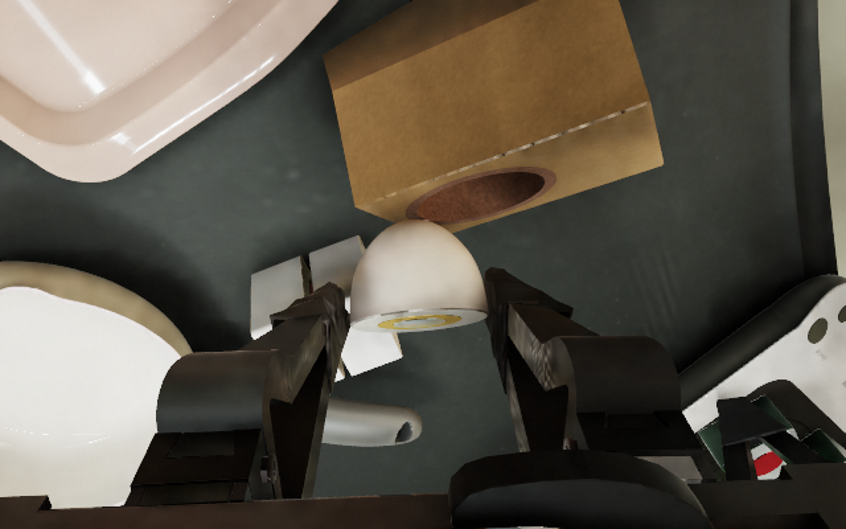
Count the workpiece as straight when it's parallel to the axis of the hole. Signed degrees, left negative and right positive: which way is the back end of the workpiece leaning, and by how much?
-7°
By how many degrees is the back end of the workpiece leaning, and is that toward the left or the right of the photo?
7°, toward the left.
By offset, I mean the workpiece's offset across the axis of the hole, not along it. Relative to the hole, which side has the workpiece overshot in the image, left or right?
Left
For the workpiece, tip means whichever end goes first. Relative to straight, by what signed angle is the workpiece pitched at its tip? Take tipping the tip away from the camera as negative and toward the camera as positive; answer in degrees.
-2°
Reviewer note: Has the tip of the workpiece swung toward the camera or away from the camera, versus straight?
The tip has swung 2° away from the camera.
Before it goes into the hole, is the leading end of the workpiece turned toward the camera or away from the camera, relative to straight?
away
